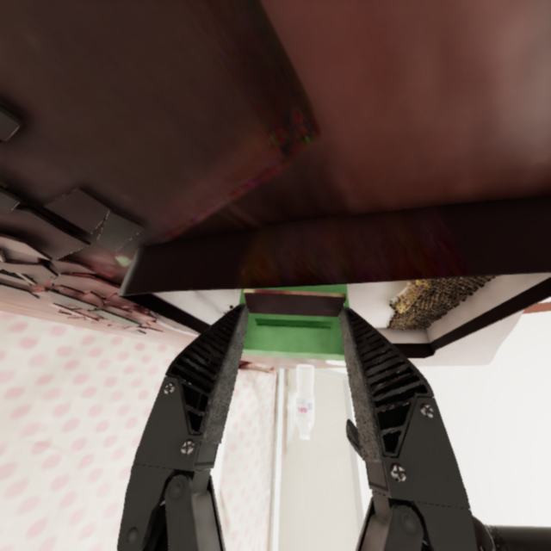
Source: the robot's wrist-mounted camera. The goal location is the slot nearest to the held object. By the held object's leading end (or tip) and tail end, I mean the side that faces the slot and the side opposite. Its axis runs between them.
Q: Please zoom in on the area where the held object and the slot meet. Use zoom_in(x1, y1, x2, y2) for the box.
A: zoom_in(220, 240, 380, 400)
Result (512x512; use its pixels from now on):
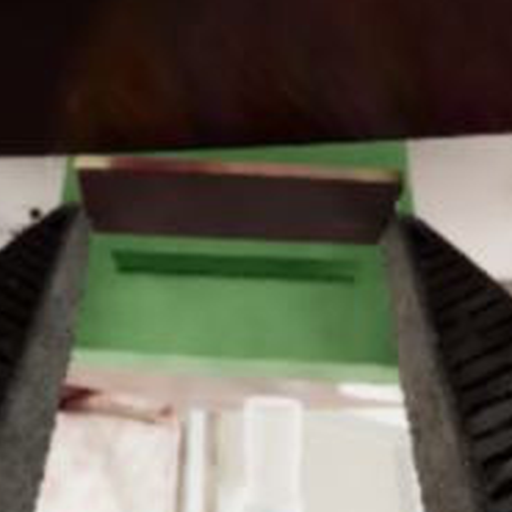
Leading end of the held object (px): [232, 235]
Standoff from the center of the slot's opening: 28.1 mm

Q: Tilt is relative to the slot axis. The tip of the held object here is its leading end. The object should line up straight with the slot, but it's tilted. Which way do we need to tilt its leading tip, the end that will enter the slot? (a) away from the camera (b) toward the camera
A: a

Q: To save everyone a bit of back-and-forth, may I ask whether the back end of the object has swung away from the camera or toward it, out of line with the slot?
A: Away
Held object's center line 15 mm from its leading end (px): [233, 195]
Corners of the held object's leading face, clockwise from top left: [95, 223], [375, 238], [376, 248], [93, 233]
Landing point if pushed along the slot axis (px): [233, 275]

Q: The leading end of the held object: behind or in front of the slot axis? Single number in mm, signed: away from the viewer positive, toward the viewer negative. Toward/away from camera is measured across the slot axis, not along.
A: -2.3

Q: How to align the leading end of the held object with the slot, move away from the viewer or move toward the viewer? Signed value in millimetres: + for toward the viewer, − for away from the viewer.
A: -2.3
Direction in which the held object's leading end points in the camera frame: [0.05, 0.65, 0.76]
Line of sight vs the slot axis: 17.2 degrees
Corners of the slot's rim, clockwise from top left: [109, 250], [362, 260], [364, 283], [106, 271]
